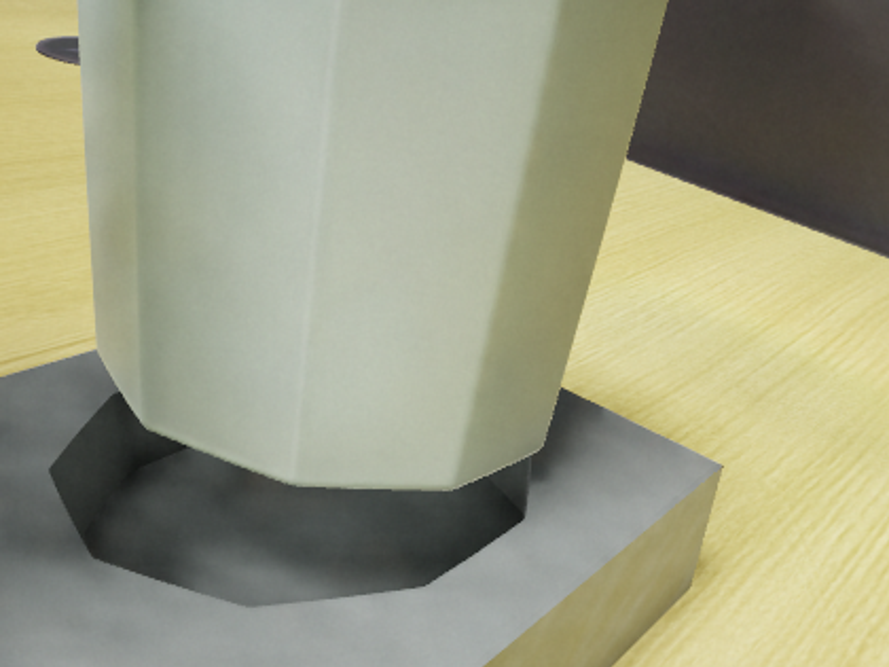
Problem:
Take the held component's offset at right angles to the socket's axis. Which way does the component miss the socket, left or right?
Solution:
right
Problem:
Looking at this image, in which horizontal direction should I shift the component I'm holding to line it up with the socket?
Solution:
To the left.
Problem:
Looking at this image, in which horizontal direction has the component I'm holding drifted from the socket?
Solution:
To the right.
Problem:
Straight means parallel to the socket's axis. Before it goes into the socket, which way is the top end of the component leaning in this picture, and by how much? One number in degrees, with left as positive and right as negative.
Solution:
-7°
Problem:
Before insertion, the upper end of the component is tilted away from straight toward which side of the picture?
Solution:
Right
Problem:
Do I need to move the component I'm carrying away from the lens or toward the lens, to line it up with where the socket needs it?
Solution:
I need to move it toward the lens.
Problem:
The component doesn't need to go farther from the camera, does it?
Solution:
No, it doesn't.
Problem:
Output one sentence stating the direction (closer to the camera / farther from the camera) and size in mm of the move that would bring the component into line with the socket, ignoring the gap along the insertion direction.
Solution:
Move it 7.5 mm closer to the camera.
